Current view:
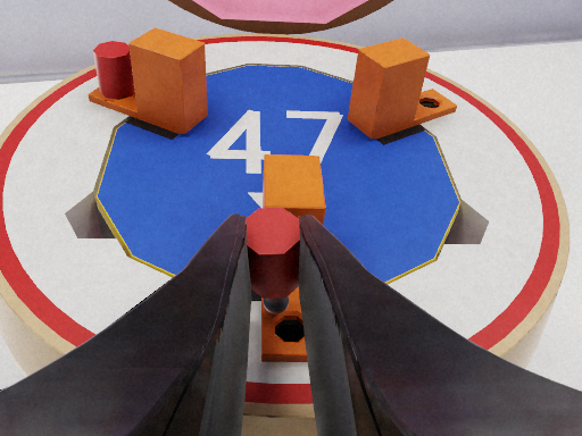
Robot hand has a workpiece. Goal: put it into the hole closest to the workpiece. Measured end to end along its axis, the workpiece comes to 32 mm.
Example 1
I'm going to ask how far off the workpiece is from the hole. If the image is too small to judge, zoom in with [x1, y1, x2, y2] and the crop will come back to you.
[210, 210, 390, 390]
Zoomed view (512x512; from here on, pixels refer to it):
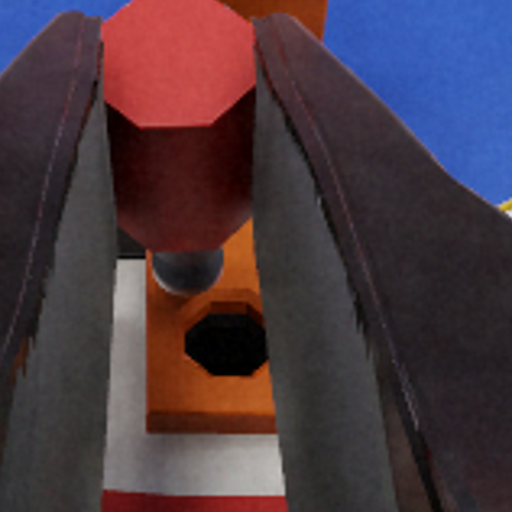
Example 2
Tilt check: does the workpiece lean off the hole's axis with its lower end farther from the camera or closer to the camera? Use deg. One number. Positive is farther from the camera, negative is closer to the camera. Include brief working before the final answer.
Lower end at (189, 285)
30 mm back along its center line: (174, 69)
If it were straight, that would be at (210, 25)
The difference has a component of 43.2 px closer to the camera
At about 9.58 px/mm, that's 43.2 / 9.58 = 4.5 mm
Its tail end leans asin(4.5 / 30) = 9° that way, so its lower end points farther from the camera
So: 9
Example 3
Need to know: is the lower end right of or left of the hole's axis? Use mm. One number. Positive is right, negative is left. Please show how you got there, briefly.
Lower end at (189, 285), hole at (229, 332)
Gap along the axis ≈ 1.2 mm
Pushed straight in, it lands at (188, 294)
Its miss has a component of 43.8 px left
Scale that way ≈ 11.85 px/mm
Offset = 43.8 / 11.85 = 3.7 mm
So: -3.7
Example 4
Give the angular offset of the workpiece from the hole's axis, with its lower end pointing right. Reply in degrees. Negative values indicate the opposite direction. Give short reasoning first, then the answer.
Lower end at (189, 285)
30 mm back along its center line: (174, 69)
If it were straight, that would be at (210, 25)
The difference has a component of 30.6 px left
At about 13.97 px/mm, that's 30.6 / 13.97 = 2.2 mm
Its tail end leans asin(2.2 / 30) = 4° that way, so its lower end points right
So: 4
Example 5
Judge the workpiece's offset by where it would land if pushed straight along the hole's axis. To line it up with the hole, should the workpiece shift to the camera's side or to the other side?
the camera's side
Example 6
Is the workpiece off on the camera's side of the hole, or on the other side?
the other side
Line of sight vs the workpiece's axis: 30°
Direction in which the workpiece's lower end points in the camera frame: [0.02, 0.63, 0.77]
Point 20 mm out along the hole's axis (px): (246, 170)
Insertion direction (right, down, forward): [-0.07, 0.74, 0.67]
